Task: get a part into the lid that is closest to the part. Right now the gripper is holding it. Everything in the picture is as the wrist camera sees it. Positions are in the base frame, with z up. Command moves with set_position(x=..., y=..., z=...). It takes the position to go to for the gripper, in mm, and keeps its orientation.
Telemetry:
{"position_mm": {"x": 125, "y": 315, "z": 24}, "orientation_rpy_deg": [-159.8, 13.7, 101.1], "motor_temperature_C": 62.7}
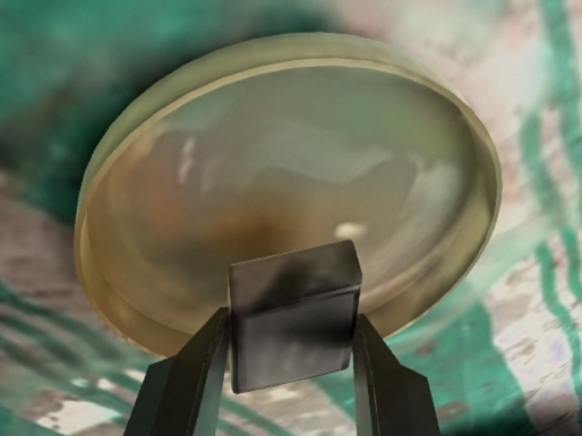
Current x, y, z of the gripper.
{"x": 125, "y": 315, "z": 24}
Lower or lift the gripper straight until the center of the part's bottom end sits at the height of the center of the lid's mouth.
set_position(x=125, y=315, z=21)
